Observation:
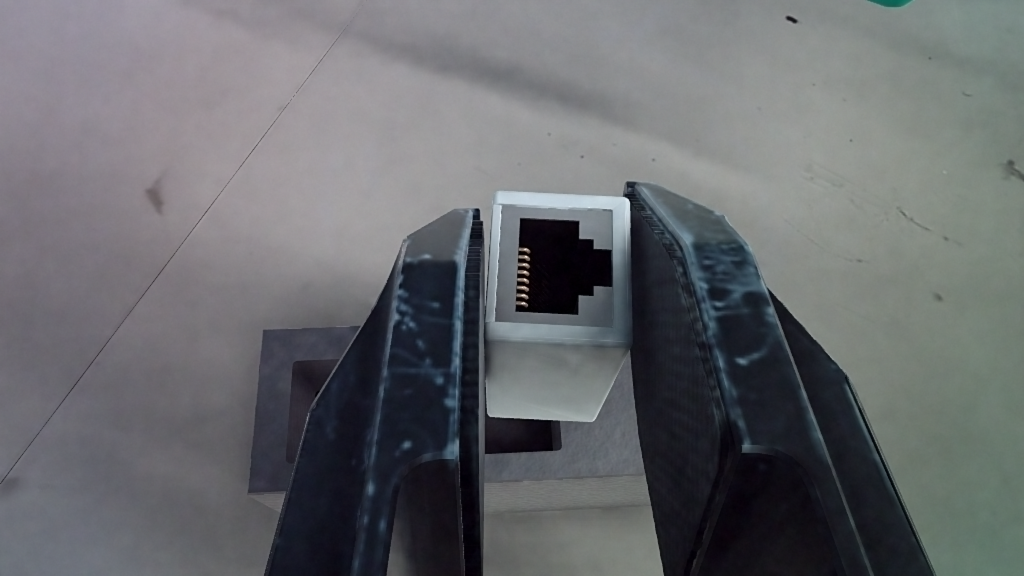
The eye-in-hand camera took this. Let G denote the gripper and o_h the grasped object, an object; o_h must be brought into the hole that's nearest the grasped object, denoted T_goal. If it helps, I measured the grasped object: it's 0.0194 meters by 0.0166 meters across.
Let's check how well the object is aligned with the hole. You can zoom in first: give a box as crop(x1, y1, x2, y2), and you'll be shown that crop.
crop(340, 160, 710, 530)
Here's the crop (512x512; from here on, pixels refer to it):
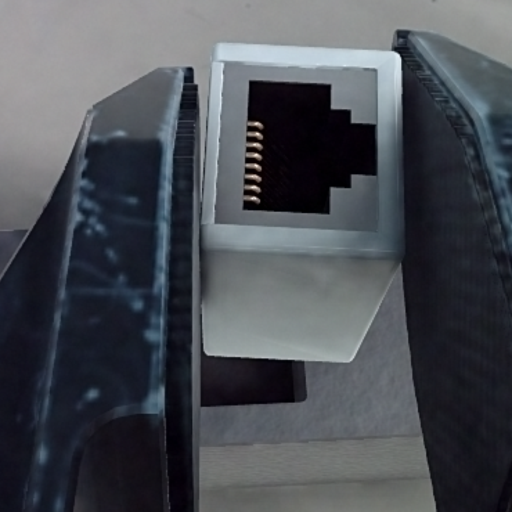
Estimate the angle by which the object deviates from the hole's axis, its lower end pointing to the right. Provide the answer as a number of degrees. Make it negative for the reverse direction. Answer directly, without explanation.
0
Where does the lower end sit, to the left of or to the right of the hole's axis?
Right
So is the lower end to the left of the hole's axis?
No
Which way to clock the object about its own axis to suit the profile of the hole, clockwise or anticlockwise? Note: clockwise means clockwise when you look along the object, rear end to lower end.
Anticlockwise
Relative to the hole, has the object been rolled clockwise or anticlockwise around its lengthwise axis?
Clockwise
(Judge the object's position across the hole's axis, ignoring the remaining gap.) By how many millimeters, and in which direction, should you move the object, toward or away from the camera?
2.6 mm away from the camera
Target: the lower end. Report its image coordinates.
[280, 277]
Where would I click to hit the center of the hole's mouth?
[239, 333]
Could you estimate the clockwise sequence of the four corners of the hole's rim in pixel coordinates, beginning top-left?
[175, 267], [296, 262], [307, 401], [179, 408]
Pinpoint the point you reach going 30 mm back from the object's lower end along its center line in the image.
[300, 167]
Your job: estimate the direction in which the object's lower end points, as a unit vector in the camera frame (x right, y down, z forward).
[-0.02, 0.41, 0.91]
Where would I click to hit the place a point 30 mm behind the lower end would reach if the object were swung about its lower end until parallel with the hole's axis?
[300, 164]
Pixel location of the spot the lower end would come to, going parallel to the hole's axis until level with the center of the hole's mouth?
[267, 354]
